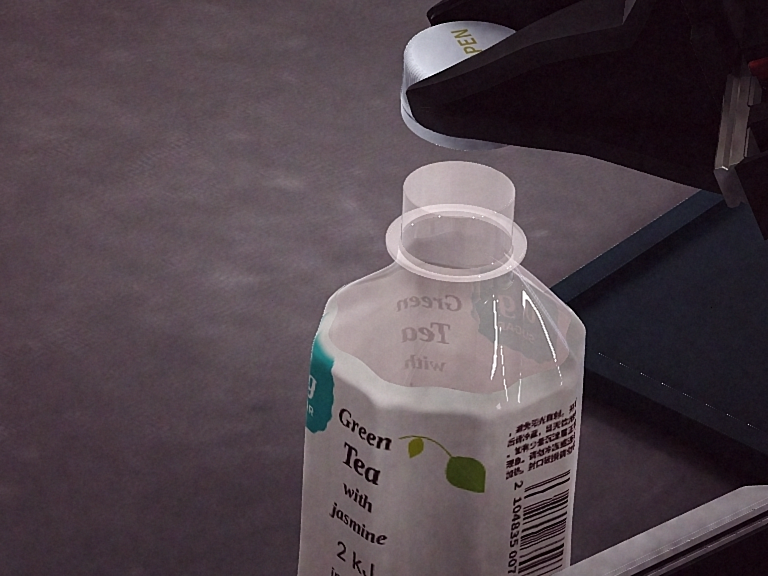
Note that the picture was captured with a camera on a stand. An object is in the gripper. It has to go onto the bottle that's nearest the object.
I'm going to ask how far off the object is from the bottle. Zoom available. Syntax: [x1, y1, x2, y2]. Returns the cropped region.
[320, 10, 580, 270]
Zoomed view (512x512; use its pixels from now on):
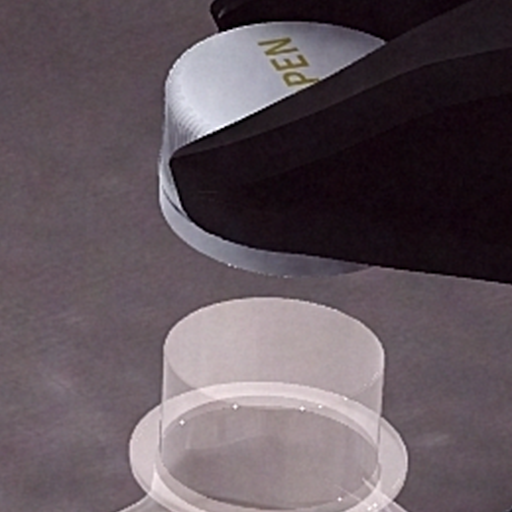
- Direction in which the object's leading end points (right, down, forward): [-0.04, 0.81, 0.59]
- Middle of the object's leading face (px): (294,204)
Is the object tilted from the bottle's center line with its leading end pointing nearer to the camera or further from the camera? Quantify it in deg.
3.1° further
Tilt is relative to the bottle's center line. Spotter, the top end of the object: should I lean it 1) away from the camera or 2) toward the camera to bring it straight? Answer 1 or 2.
1
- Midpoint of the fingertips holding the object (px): (215,137)
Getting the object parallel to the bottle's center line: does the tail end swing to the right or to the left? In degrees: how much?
0.2° left
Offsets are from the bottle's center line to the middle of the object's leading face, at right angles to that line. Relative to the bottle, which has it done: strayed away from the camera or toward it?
away
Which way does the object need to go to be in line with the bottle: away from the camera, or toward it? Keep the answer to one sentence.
It needs to go toward the camera.
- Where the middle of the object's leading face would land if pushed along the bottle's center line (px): (287,320)
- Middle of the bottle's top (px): (274,351)
